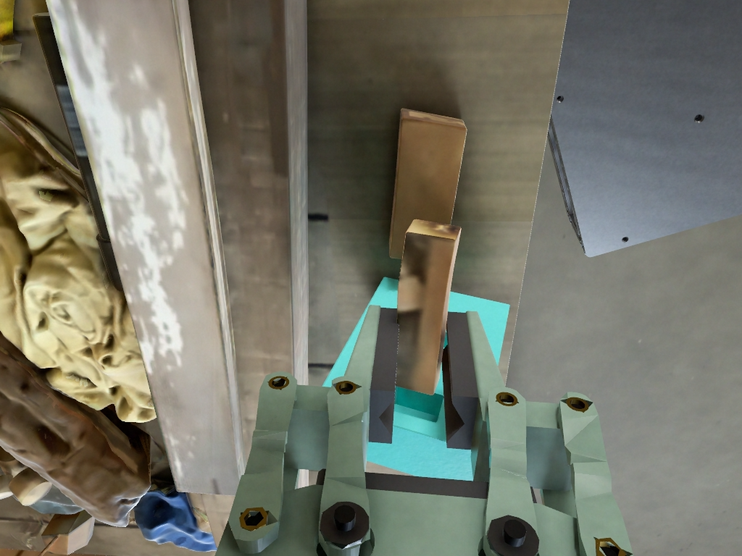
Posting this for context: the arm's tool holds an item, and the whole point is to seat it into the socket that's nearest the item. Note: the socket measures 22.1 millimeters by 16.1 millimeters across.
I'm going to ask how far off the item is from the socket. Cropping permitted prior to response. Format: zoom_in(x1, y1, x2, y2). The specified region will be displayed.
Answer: zoom_in(320, 280, 530, 490)
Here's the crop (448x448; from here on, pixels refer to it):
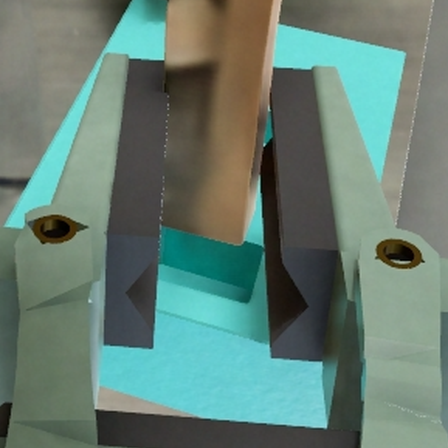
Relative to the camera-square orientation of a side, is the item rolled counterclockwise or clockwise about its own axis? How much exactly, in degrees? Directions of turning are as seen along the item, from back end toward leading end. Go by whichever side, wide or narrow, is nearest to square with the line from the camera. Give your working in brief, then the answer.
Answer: Across its leading end, its midline runs from [167, 208] to [249, 231]
Square to the camera, that would run from [165, 215] to [250, 224]
So it's rolled about 13° clockwise
So: clockwise, 13°
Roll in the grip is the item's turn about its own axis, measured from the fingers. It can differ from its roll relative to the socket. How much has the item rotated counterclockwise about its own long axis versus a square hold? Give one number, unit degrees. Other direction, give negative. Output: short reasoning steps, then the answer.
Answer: Across its leading end, its midline runs from [167, 208] to [249, 231]
Square in the fingers, that would run from [165, 217] to [250, 223]
So it's rolled about 16° clockwise
So: -16
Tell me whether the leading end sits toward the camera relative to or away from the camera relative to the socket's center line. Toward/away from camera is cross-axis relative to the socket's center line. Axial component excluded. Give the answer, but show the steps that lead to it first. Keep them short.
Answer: Leading end at [207, 220], socket at [203, 259]
Gap along the axis ≈ 13.8 mm
Pushed straight in, it lands at [201, 269]
Its miss has a component of 10.5 px toward the camera
Scale that way ≈ 3.84 px/mm
Offset = 10.5 / 3.84 = 2.7 mm
So: toward
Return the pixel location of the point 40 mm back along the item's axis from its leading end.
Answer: [223, 52]
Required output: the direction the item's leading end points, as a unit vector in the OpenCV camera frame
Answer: [-0.01, 0.82, 0.57]
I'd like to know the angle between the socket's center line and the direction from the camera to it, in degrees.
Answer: 42°
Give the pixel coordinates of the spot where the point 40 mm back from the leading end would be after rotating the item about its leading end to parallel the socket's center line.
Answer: [228, 53]
